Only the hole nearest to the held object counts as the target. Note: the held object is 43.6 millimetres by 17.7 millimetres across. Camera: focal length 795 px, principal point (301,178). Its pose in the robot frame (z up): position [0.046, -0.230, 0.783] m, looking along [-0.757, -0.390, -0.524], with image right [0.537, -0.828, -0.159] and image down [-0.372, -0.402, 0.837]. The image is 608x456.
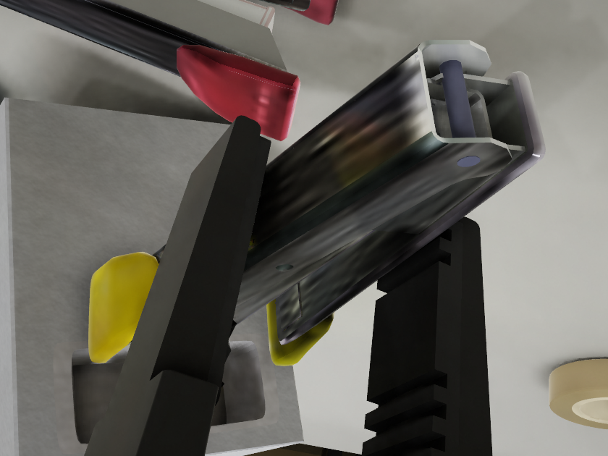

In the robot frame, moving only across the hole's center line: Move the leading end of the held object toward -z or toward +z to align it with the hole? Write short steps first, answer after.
Move toward the bottom of the picture ≈ 10.4 mm, along [0.00, -0.66, 0.75]
Move away from the viewer ≈ 0.3 mm, along [0.00, -0.75, -0.66]
z: 10.4 × 0.75 + 0.3 × -0.66 = 7.6 mm
So: +z
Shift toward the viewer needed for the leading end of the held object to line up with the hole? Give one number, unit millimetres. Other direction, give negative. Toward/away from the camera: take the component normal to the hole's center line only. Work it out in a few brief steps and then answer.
Leading end at (195,322), hole at (174,387)
Gap along the axis ≈ 20.8 mm
Pushed straight in, it lands at (154,344)
Its miss has a component of 1.1 px toward the viewer
Scale that way ≈ 4.22 px/mm
Offset = 1.1 / 4.22 = 0.3 mm
So: -0.3
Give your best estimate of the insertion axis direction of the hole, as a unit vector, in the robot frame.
[-1.00, 0.00, 0.00]
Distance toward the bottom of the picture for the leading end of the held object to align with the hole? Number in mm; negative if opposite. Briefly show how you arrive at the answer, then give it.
Leading end at (195,322), hole at (174,387)
Gap along the axis ≈ 20.8 mm
Pushed straight in, it lands at (154,344)
Its miss has a component of 47.9 px toward the top of the picture
Scale that way ≈ 4.59 px/mm
Offset = 47.9 / 4.59 = 10.4 mm
So: +10.4
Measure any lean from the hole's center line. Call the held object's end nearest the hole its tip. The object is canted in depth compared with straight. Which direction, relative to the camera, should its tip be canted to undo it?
Toward the camera
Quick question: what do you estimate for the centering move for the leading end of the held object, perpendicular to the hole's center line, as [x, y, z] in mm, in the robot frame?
[0.0, -7.1, 7.7]
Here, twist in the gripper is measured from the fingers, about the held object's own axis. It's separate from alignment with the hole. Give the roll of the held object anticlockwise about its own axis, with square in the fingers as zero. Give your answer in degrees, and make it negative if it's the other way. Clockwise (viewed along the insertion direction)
+16
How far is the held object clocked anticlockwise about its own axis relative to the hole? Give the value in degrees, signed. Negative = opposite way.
-7
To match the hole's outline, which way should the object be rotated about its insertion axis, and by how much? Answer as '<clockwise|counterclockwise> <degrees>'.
counterclockwise 7
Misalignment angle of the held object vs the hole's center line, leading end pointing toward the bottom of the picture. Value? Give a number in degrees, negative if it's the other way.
+4
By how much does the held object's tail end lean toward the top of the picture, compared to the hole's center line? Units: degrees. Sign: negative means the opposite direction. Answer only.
+4
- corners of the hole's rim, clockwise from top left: (70,349), (256,339), (267,422), (75,444)
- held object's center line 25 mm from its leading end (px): (246,283)
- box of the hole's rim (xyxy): [70, 339, 267, 444]
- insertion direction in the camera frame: [-0.54, 0.37, 0.76]
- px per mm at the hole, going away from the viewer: 4.2
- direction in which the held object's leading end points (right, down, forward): [-0.47, 0.41, 0.78]
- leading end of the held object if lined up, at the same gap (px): (217,369)
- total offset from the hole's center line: 10.4 mm
